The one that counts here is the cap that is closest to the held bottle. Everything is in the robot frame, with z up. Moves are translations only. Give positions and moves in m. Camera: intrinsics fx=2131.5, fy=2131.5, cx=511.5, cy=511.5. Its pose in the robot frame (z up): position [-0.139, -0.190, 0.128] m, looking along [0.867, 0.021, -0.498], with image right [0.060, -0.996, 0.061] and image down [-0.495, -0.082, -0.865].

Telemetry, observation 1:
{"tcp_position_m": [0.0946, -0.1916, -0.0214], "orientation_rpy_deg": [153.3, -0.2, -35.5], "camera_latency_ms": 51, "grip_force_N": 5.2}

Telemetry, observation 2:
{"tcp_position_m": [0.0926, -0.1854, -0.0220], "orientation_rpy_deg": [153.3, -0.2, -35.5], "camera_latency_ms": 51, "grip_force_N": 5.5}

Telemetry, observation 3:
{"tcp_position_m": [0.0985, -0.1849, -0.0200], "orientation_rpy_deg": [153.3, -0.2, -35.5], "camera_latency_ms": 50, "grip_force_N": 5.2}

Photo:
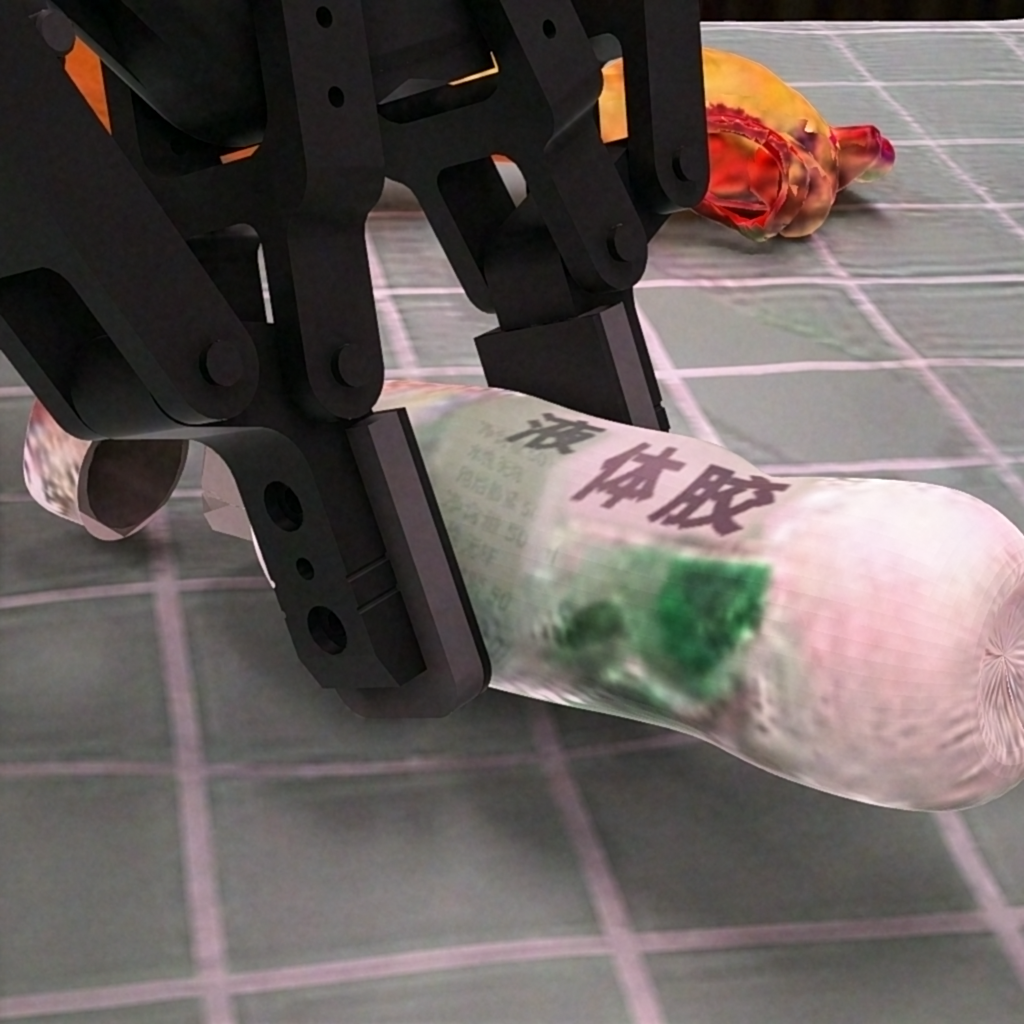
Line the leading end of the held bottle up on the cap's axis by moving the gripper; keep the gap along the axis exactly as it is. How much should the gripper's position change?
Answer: [-0.0062, 0.0040, -0.0009]
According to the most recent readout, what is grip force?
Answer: 5.2 N
